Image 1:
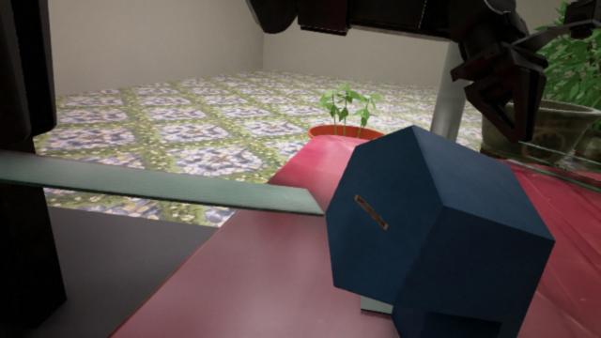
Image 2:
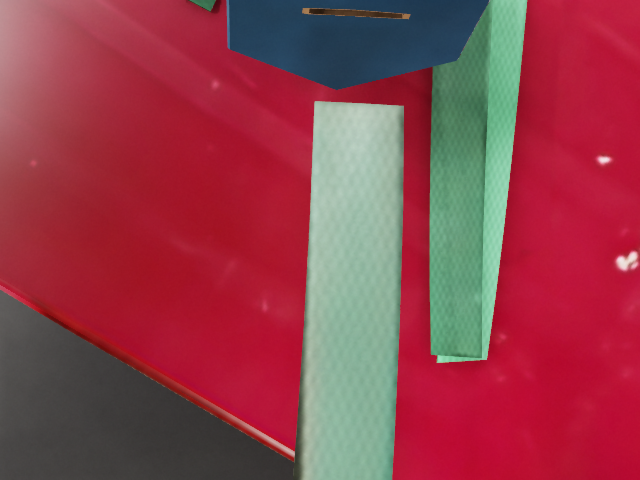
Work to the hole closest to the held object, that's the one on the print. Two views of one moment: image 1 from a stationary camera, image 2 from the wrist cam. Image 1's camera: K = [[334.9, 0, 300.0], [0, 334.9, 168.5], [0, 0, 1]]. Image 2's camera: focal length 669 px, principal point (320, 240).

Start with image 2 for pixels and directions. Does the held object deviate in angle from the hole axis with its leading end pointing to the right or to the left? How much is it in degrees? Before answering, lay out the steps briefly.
Leading end at (359, 101)
50 mm back along its center line: (339, 390)
If it were straight, that would be at (373, 390)
The difference has a component of 34.7 px to the left
At about 6.32 px/mm, that's 34.7 / 6.32 = 5.5 mm
Its tail end leans asin(5.5 / 50) = 6° that way, so its leading end points to the right
Final answer: right, 6 deg
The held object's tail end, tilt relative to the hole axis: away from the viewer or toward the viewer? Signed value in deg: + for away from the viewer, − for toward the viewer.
8
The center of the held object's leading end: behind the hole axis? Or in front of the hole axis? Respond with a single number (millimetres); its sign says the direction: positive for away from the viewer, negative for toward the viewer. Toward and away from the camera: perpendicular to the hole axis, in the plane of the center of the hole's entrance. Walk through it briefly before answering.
Image 2: leading end at (359, 101), hole at (356, 13)
Image 1: leading end at (316, 201), hole at (369, 210)
Let g be the gap along the axis, d the offset away from image 2's camera, and s the offset to the right in image 2
s ≈ -0.1 mm
In image 2 it looks 14.7 mm out along the axis: 0.8 g + 0.6 d = 14.7
In image 1 it looks 1.7 mm across the axis (down is positive): 0.99 d + 0.12 s = 1.7
Solving: g = 17.1 mm, d = 1.7 mm
Final answer: 1.7
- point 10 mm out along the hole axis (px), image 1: (341, 202)
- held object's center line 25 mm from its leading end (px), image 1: (223, 189)
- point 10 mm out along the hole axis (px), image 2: (358, 60)
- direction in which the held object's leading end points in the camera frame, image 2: [0.08, -0.98, 0.17]
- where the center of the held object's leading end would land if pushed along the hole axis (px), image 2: (356, 19)
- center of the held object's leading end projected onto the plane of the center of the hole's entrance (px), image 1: (367, 215)
